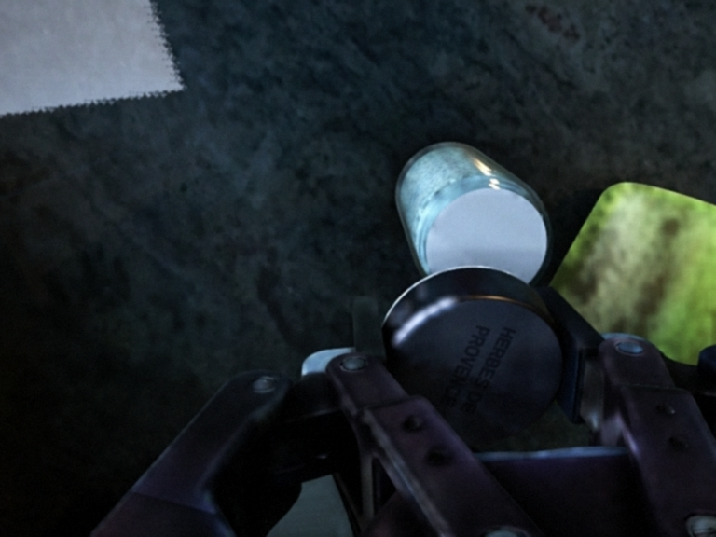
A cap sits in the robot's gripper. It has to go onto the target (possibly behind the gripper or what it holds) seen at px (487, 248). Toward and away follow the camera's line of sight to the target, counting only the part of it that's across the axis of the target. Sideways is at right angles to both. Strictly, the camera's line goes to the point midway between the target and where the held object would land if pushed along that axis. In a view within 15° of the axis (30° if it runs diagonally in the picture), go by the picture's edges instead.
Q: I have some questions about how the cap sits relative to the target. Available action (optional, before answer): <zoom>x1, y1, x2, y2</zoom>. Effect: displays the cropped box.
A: <zoom>230, 97, 670, 537</zoom>
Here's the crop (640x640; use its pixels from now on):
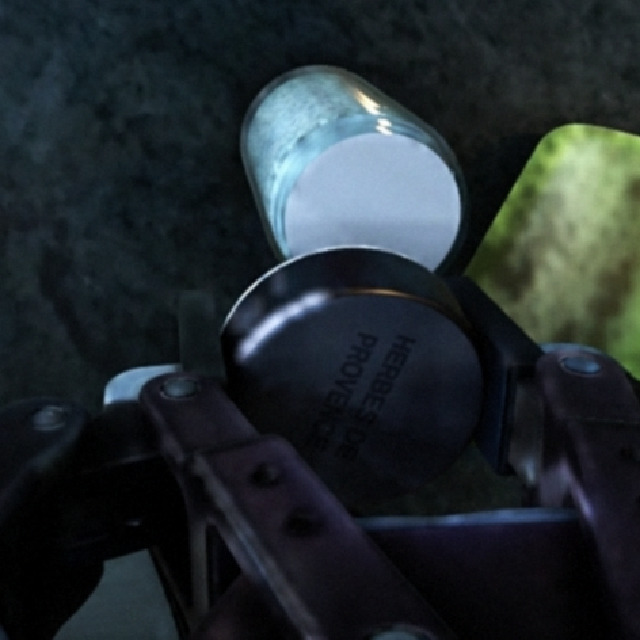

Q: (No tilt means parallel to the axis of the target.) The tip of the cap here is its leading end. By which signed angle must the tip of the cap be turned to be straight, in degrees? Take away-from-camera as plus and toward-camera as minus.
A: +6°

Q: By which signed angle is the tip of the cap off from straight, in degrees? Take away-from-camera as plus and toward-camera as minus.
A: -6°

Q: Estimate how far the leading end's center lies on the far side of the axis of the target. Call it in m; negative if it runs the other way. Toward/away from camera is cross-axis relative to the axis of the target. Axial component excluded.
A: 0.008

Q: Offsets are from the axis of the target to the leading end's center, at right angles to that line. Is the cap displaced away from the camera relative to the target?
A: Yes

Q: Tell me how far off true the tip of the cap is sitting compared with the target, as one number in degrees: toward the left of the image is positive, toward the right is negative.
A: -3°

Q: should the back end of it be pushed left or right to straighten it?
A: right
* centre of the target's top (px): [373, 219]
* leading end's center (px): [339, 358]
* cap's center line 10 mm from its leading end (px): [350, 390]
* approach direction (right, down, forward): [-0.02, -0.32, 0.95]
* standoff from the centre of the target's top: 0.031 m
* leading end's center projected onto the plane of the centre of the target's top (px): [312, 293]
